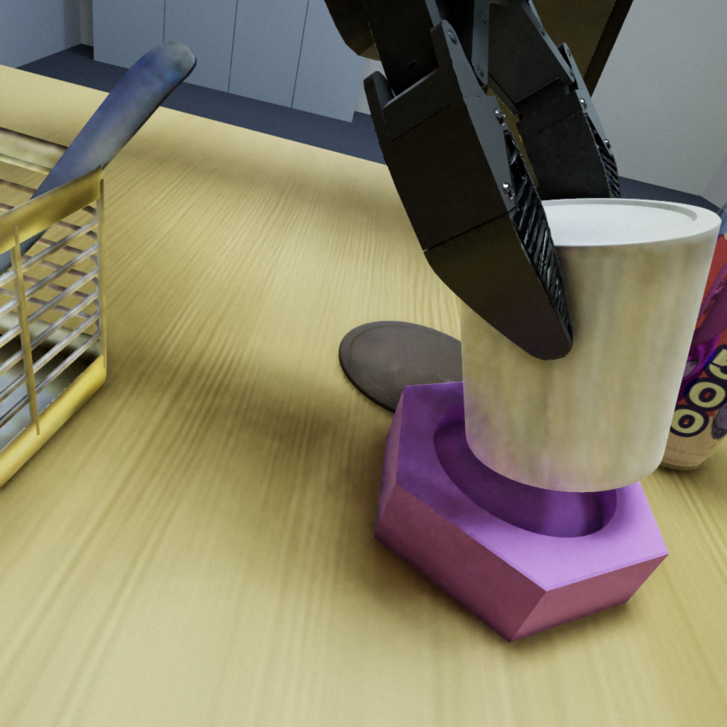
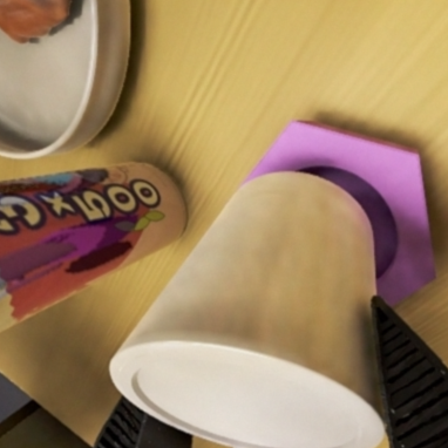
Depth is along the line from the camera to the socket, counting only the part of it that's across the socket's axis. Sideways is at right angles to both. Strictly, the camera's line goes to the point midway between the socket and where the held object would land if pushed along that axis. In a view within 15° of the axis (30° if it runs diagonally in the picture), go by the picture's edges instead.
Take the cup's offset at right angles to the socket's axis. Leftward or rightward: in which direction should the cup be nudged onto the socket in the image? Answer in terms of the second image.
Rightward
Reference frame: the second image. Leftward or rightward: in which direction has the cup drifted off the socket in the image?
Leftward
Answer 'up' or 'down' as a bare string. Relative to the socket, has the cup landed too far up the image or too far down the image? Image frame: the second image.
up
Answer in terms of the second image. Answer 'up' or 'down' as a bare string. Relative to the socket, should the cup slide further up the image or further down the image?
down
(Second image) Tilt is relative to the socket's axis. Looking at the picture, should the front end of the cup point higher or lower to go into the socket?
lower
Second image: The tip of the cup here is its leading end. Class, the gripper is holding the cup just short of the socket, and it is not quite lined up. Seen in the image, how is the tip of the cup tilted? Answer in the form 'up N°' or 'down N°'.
up 20°
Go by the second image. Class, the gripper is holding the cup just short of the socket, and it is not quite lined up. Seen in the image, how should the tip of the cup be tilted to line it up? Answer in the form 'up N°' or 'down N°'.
down 20°
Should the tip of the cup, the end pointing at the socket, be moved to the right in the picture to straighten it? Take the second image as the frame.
Yes
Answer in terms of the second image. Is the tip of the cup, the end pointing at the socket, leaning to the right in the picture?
No
